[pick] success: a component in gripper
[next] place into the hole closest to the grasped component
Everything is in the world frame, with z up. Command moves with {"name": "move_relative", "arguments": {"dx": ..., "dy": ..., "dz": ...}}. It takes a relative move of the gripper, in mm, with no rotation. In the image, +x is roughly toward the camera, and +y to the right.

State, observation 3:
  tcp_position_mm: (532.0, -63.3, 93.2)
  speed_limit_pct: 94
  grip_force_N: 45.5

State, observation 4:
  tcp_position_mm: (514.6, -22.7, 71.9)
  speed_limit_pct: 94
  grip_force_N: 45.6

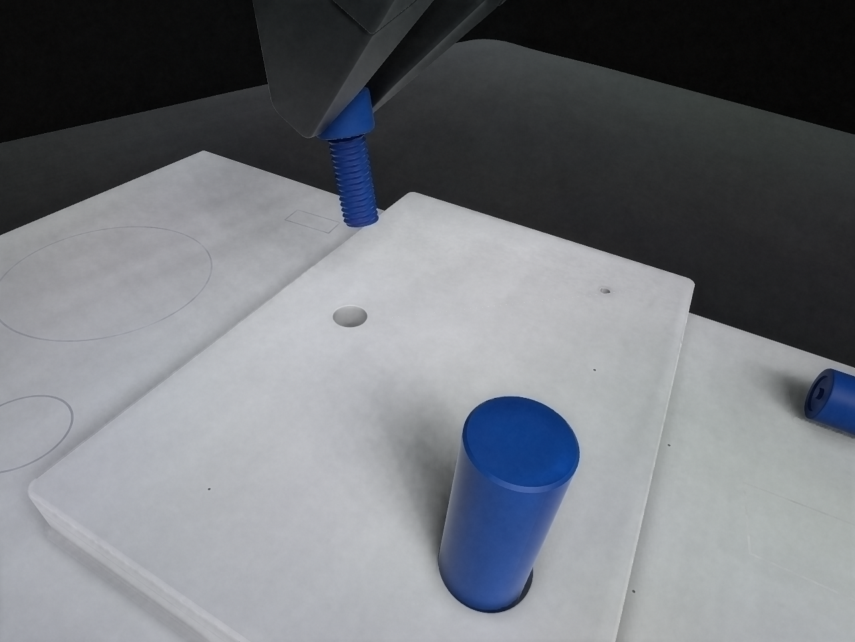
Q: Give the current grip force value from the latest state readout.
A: 45.6 N

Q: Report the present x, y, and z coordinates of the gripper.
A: (514.6, -22.7, 71.9)

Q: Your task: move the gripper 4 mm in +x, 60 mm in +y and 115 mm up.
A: {"name": "move_relative", "arguments": {"dx": 4.0, "dy": 60.0, "dz": 115.0}}

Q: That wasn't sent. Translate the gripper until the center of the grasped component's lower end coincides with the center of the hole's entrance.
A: {"name": "move_relative", "arguments": {"dx": -0.3, "dy": -3.2, "dz": -29.4}}
